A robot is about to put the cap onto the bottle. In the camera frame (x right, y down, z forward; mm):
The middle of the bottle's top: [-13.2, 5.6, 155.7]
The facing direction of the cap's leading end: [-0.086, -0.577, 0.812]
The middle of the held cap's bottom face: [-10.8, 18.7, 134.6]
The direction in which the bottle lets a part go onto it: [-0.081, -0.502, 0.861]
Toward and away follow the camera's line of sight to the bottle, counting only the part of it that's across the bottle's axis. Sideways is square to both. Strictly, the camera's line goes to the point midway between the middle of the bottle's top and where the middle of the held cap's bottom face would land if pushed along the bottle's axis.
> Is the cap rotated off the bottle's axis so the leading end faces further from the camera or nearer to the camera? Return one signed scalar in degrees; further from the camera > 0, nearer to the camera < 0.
-5

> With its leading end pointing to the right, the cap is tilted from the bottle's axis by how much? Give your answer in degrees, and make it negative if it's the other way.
0

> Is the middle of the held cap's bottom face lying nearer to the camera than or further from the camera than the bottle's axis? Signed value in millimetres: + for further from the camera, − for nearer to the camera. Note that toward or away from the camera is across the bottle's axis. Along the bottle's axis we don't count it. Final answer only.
+1
